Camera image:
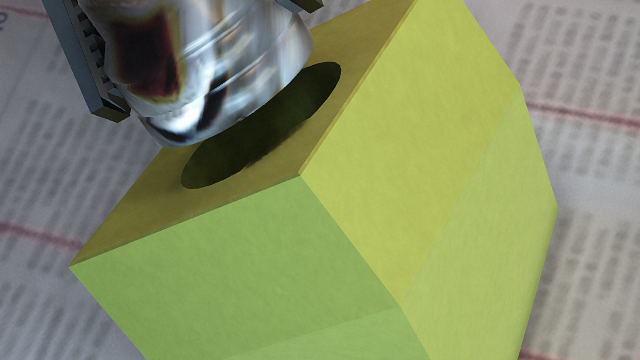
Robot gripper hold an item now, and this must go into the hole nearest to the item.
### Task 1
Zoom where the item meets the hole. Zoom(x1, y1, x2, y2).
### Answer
zoom(80, 0, 370, 290)
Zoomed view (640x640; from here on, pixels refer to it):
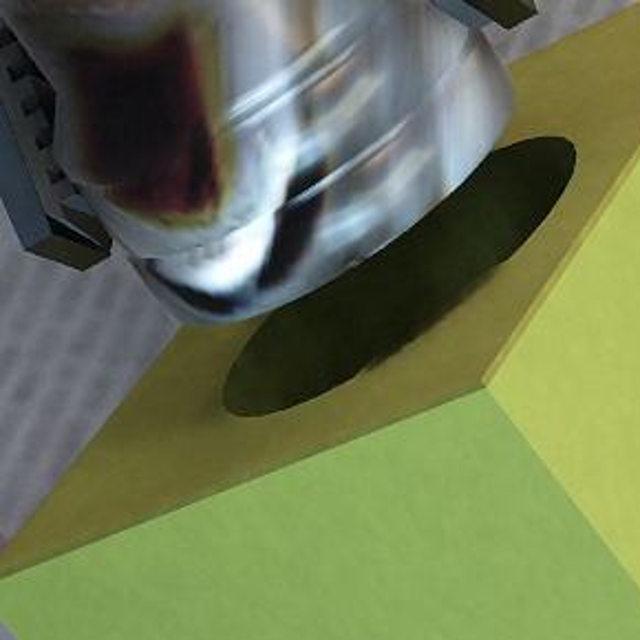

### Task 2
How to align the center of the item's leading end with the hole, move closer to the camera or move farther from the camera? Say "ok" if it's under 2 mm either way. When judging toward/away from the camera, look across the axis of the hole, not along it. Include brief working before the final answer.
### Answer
Leading end at x=343, y=201, hole at x=397, y=273
Gap along the axis ≈ 9.3 mm
Pushed straight in, it lands at x=397, y=271
Its miss has a component of 2.1 px farther from the camera
Scale that way ≈ 2.59 px/mm
Offset = 2.1 / 2.59 = 0.8 mm
=> ok

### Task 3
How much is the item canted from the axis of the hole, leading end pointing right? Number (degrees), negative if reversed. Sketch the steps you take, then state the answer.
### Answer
Leading end at x=343, y=201
20 mm back along its center line: x=235, y=43
If it were straight, that would be at x=226, y=47
The difference has a component of 9.6 px right
At about 9.94 px/mm, that's 9.6 / 9.94 = 1.0 mm
Its back end leans asin(1.0 / 20) = 3° that way, so its leading end points left
=> -3

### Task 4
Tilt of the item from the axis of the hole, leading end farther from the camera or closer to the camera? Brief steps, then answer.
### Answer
Leading end at x=343, y=201
20 mm back along its center line: x=235, y=43
If it were straight, that would be at x=226, y=47
The difference has a component of 1.7 px closer to the camera
At about 1.87 px/mm, that's 1.7 / 1.87 = 0.9 mm
Its back end leans asin(0.9 / 20) = 3° that way, so its leading end points farther from the camera
=> farther
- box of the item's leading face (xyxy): [170, 76, 521, 332]
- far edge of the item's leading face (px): x=309, y=156
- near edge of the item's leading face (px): x=382, y=252
